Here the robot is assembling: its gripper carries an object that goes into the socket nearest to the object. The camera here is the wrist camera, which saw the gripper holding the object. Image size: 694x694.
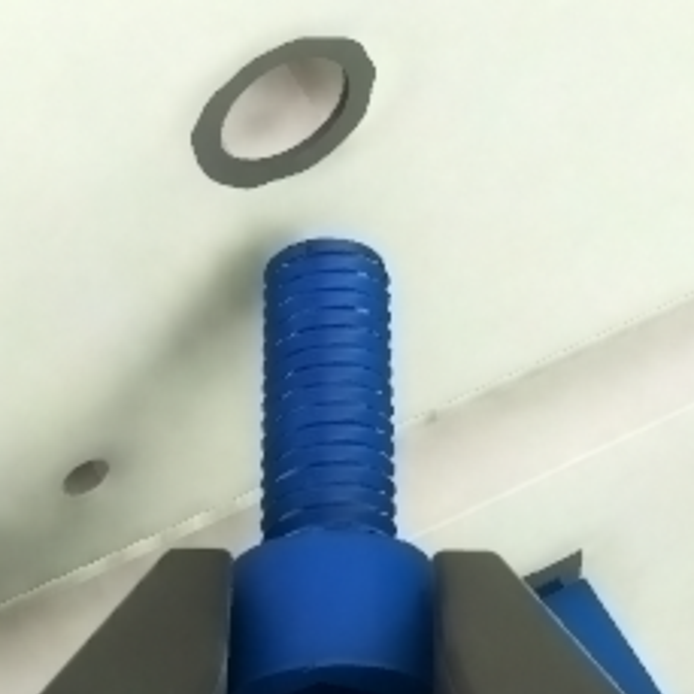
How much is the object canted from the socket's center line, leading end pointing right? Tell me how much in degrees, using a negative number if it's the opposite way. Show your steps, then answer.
Leading end at (326, 271)
20 mm back along its center line: (329, 573)
If it were straight, that would be at (479, 511)
The difference has a component of 161.2 px left
At about 17.41 px/mm, that's 161.2 / 17.41 = 9.3 mm
Its tail end leans asin(9.3 / 20) = 28° that way, so its leading end points right
Answer: 28
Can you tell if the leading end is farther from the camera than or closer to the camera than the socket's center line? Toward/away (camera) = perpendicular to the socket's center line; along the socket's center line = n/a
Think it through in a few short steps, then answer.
Leading end at (326, 271), socket at (286, 112)
Gap along the axis ≈ 5.4 mm
Pushed straight in, it lands at (289, 213)
Its miss has a component of 85.4 px farther from the camera
Scale that way ≈ 9.09 px/mm
Offset = 85.4 / 9.09 = 9.4 mm
Answer: Farther
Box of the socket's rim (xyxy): [221, 57, 348, 166]
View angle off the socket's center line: 53°
